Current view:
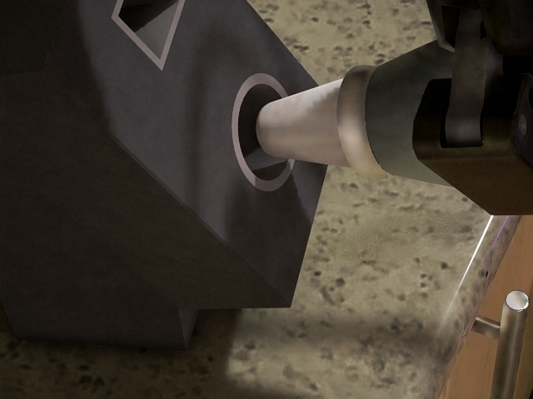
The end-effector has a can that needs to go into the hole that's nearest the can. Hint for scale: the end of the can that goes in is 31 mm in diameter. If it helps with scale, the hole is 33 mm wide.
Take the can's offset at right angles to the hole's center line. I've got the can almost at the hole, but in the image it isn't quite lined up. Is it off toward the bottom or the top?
top
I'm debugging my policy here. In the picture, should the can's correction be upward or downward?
Downward
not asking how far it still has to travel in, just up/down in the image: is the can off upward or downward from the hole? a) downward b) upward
b
